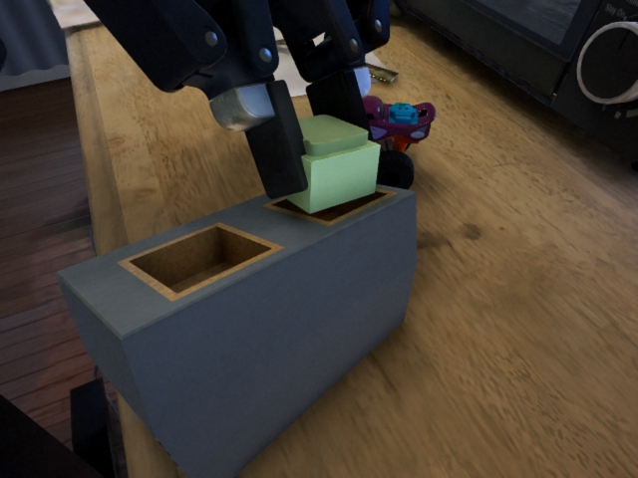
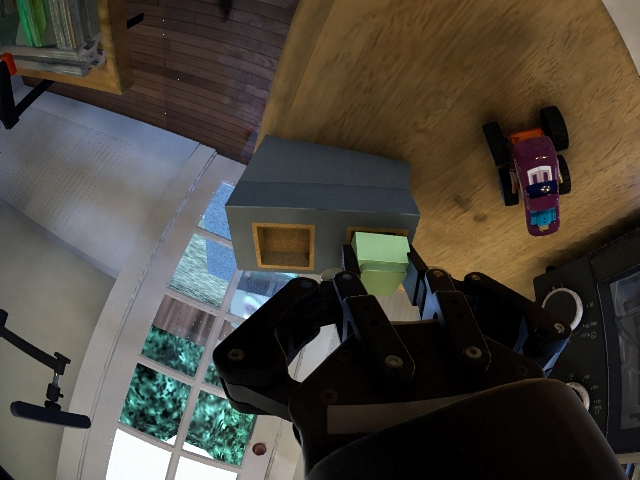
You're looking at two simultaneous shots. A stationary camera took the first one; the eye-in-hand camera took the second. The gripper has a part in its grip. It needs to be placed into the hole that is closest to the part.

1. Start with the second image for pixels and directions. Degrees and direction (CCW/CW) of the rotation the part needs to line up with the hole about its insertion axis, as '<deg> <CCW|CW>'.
6 CCW
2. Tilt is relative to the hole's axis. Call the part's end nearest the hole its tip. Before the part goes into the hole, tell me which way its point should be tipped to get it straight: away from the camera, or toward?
Away
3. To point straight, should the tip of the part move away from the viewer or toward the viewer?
away
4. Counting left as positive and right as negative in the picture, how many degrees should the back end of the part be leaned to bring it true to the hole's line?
-2°
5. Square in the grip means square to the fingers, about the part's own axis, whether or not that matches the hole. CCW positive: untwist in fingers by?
+9°
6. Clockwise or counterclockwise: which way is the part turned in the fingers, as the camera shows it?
clockwise
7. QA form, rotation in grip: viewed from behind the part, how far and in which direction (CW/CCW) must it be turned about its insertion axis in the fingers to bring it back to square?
9° CCW
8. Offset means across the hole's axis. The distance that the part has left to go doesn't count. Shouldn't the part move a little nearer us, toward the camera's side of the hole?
No
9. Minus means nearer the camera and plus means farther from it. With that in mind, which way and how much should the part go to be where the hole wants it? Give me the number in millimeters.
+4.8 mm
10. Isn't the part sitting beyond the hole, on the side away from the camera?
No
